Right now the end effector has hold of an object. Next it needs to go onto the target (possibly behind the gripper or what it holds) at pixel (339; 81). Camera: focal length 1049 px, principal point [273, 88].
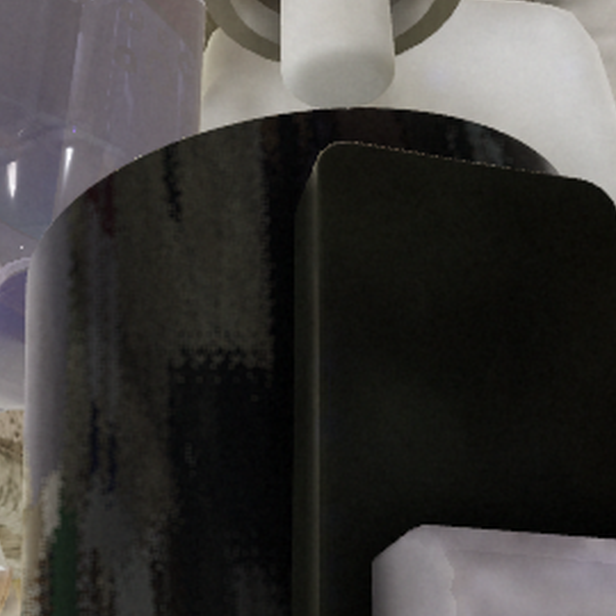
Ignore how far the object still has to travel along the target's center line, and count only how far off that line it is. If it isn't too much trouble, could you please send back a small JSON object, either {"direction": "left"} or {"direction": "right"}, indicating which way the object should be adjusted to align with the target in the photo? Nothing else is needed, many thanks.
{"direction": "right"}

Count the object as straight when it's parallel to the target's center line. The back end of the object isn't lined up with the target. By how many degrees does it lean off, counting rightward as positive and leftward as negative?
+6.7°

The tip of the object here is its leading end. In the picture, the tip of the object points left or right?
left

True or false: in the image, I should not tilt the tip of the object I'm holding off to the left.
True

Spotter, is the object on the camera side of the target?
No

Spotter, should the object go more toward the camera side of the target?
Yes

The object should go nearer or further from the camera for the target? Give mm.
Nearer, 4.5 mm.
